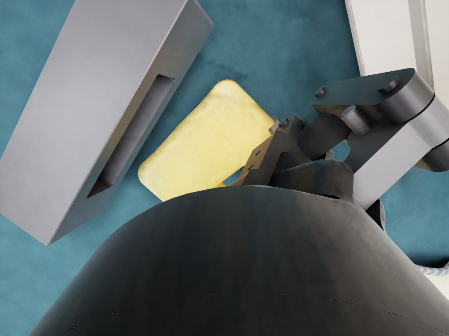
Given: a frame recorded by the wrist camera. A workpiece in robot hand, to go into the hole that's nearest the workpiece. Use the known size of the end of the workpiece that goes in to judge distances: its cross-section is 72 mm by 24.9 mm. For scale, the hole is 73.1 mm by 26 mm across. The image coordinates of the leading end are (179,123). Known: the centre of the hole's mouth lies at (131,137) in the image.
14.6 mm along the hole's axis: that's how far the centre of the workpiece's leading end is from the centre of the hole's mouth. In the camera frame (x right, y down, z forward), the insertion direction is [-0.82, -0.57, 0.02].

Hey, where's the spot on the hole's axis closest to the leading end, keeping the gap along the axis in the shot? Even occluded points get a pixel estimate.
(154,153)
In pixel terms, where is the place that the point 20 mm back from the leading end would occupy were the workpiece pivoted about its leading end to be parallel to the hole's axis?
(210,144)
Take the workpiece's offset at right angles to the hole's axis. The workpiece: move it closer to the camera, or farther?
Closer
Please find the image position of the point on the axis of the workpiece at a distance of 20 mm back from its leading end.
(207,148)
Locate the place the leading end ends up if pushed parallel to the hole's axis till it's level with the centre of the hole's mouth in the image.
(157,107)
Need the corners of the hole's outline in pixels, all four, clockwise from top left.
(157,73), (175,78), (111,186), (85,199)
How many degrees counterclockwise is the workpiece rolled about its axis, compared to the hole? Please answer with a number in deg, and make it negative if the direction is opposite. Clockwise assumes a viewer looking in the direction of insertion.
0
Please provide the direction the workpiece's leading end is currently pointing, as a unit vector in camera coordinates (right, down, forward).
[-0.72, -0.67, -0.17]
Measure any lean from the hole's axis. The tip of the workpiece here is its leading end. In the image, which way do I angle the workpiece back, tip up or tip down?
Tip down
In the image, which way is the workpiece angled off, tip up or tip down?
Tip up
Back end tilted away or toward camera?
away
